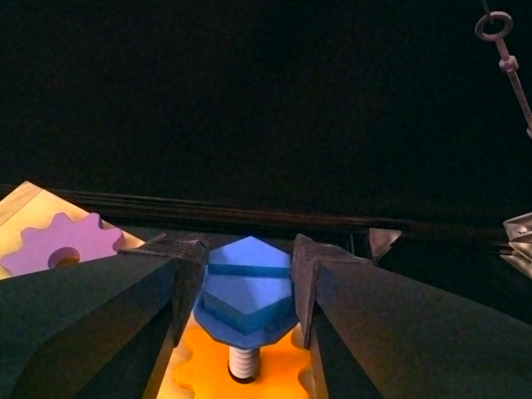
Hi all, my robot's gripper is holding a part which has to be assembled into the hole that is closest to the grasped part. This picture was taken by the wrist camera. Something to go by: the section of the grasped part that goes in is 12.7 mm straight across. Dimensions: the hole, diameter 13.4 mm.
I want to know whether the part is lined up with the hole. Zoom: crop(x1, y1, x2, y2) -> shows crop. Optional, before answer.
crop(190, 289, 300, 399)
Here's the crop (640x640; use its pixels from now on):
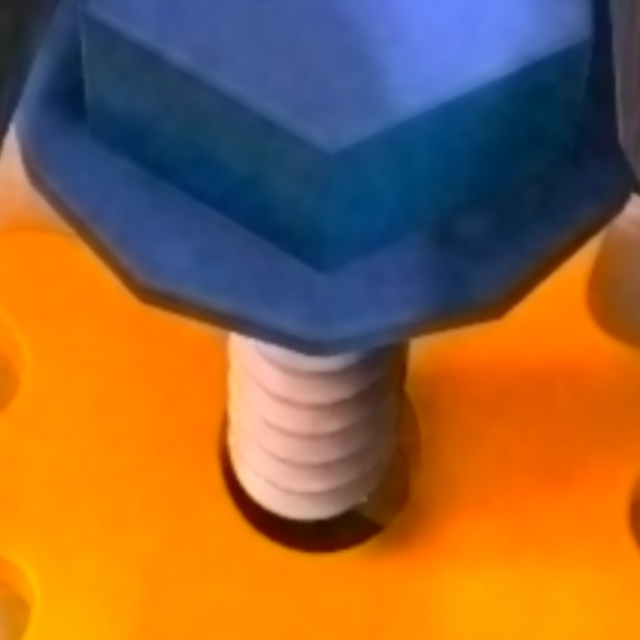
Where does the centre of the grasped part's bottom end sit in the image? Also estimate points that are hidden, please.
(315, 434)
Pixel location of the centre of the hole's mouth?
(321, 444)
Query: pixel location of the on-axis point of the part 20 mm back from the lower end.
(324, 286)
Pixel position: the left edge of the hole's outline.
(222, 426)
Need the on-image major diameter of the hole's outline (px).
210
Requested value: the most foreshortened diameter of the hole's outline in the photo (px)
199
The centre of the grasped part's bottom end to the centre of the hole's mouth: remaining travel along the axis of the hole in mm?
4 mm
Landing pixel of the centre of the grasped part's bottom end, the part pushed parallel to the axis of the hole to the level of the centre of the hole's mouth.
(312, 449)
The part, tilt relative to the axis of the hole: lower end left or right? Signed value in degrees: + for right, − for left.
+3
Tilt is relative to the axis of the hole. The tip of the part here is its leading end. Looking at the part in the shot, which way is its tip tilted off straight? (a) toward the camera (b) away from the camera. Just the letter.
a
